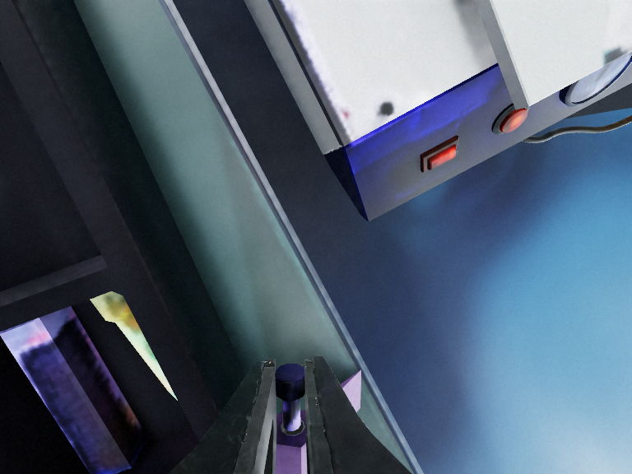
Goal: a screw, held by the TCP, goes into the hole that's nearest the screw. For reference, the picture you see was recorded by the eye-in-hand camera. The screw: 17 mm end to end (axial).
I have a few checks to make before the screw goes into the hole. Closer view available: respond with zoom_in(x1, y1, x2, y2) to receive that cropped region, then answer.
zoom_in(240, 340, 370, 470)
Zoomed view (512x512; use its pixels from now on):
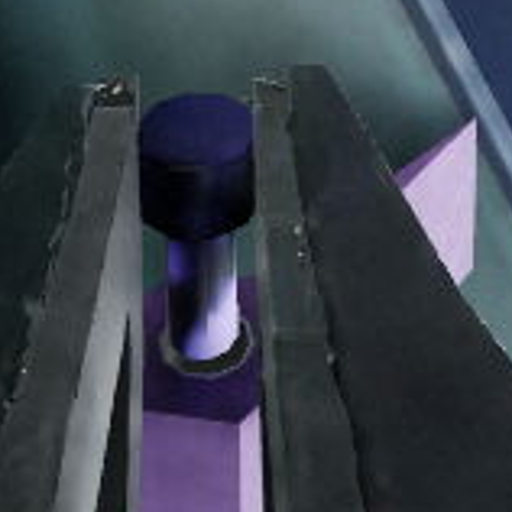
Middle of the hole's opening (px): [206, 341]
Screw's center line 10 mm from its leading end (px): [199, 215]
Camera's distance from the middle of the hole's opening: 11.2 cm
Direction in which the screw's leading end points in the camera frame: [0.01, 0.98, 0.22]
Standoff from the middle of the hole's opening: 2 mm
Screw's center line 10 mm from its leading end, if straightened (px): [200, 214]
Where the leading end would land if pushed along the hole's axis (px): [203, 361]
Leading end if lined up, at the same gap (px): [206, 318]

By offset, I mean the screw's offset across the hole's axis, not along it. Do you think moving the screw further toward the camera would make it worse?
Yes

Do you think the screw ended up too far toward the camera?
Yes
